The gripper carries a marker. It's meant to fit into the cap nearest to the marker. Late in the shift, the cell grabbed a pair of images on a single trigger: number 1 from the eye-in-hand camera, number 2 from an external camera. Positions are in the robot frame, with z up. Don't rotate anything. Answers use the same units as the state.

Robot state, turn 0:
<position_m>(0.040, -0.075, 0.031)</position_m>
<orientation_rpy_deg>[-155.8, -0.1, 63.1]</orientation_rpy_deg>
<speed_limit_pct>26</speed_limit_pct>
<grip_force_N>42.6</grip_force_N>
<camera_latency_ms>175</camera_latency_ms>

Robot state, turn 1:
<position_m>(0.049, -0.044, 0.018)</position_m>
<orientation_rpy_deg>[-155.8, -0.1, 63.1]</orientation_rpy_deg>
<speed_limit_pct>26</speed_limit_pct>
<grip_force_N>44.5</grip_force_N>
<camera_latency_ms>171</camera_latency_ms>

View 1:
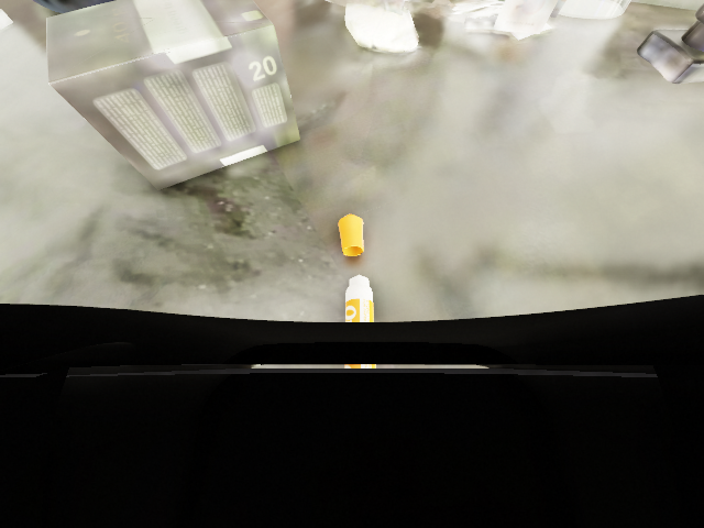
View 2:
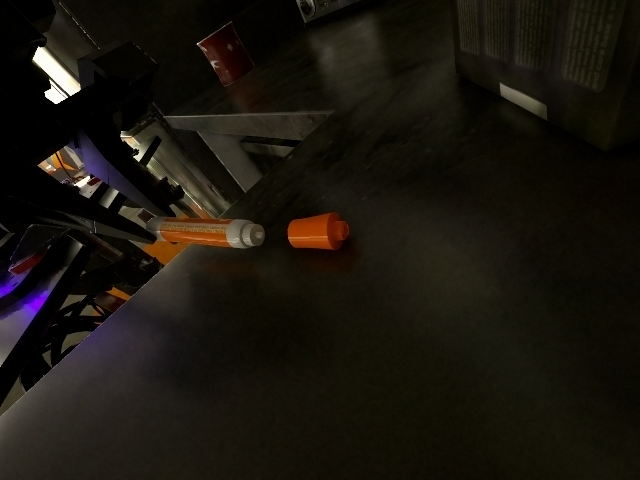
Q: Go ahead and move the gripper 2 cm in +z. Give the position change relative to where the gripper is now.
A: (0.000, 0.000, 0.020)
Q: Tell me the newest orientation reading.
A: [-155.8, -0.1, 63.1]
